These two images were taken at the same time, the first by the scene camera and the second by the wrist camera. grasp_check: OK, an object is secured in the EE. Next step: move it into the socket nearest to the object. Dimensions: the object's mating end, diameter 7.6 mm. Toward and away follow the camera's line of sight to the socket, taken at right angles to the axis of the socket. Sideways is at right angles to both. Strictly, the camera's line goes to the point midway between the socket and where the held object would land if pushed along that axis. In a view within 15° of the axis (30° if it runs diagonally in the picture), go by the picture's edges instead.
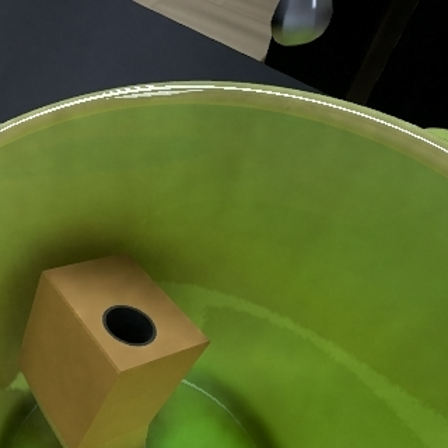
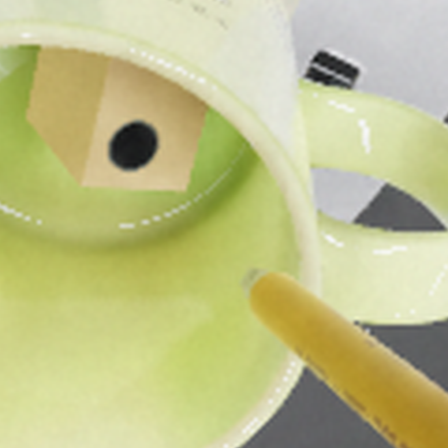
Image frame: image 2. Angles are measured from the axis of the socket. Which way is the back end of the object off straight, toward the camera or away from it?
Toward the camera, by 23°.
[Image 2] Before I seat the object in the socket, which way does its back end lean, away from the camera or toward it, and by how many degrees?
Toward the camera, by 23 degrees.
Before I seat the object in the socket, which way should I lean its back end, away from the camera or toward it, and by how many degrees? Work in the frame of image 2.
Away from the camera, by 23 degrees.
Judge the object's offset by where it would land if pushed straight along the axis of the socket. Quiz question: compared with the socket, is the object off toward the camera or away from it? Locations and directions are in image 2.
Away from it
